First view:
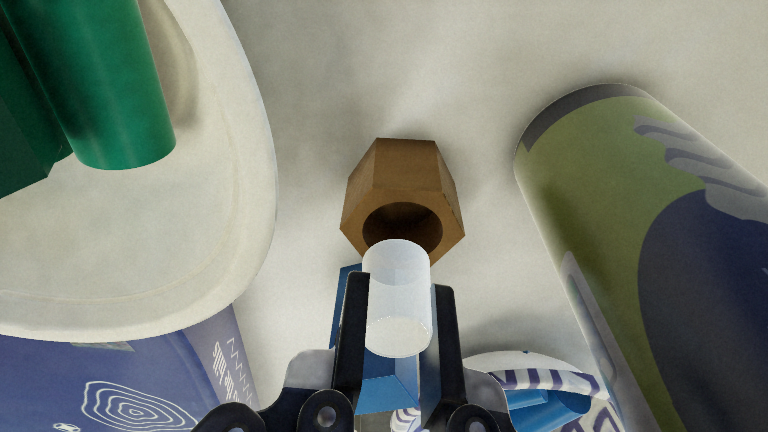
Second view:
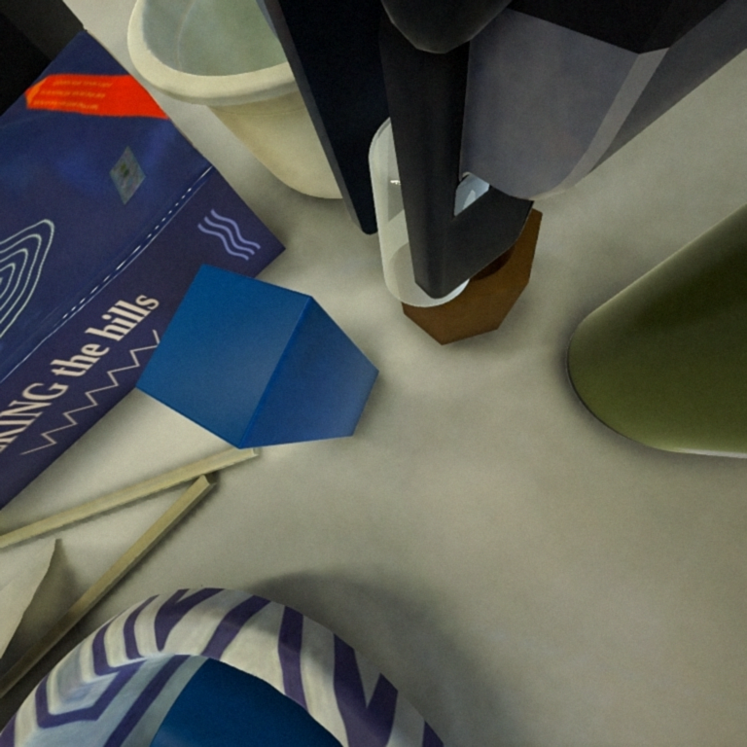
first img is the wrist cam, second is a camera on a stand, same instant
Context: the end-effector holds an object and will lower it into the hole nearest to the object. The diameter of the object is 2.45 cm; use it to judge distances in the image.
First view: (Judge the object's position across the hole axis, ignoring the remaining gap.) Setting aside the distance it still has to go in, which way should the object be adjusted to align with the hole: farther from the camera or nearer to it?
Nearer
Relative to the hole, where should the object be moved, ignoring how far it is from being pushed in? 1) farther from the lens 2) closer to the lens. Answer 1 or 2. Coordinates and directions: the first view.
2
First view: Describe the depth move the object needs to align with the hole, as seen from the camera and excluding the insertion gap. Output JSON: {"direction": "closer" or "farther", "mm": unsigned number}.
{"direction": "closer", "mm": 14}
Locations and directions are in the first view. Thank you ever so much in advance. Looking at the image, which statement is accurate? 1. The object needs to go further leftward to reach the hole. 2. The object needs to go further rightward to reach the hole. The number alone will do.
2
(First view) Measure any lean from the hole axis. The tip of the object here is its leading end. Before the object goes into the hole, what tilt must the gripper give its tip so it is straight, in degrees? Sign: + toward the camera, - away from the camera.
+4°
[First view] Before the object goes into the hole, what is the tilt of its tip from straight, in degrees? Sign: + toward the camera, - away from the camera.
-4°
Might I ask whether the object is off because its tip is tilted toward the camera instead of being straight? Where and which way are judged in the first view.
No
